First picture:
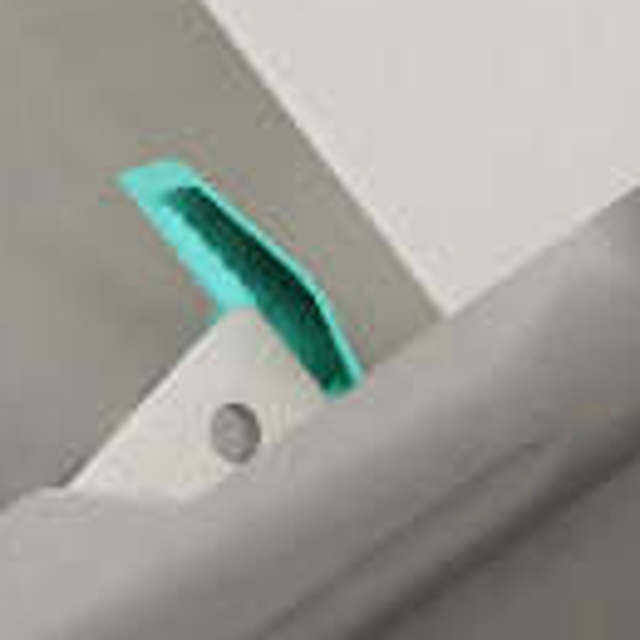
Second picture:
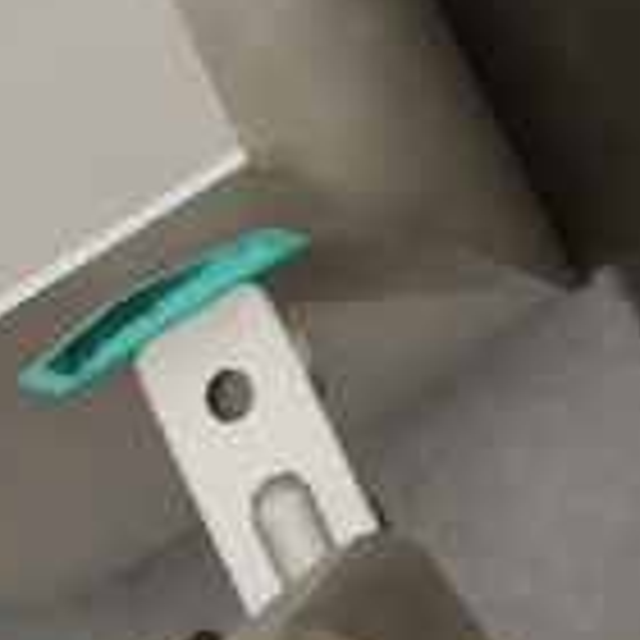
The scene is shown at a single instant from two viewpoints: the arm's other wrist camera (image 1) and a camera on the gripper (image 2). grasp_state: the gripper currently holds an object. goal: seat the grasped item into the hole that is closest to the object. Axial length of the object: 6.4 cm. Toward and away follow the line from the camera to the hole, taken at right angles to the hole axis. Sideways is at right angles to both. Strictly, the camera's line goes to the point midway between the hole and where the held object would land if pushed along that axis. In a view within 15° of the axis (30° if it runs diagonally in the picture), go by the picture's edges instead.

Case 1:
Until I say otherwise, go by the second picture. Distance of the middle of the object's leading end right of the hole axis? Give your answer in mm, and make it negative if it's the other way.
1.6
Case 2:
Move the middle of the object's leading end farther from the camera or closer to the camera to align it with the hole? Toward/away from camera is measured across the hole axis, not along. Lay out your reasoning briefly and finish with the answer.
The second picture: leading end at (194, 308), hole at (151, 307)
The first picture: leading end at (292, 358), hole at (266, 296)
Let g be the gap along the axis, d the offset away from the second picture's camera, and s the offset to the right in the second picture
s ≈ 1.6 mm
In the second picture it looks 0.8 mm out along the axis: 0.95 g + 0.31 d = 0.8
In the first picture it looks 2.3 mm across the axis (right is positive): -0.61 d + 0.8 s = 2.3
Solving: g = 1.4 mm, d = -1.7 mm
Answer: Farther
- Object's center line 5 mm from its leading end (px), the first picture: (213, 449)
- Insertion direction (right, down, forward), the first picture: [0.60, -0.59, 0.54]
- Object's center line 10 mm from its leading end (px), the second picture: (294, 522)
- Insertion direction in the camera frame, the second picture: [-0.41, -0.79, 0.46]
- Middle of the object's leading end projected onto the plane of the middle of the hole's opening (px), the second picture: (180, 279)
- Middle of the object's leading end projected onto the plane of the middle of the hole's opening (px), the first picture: (314, 334)
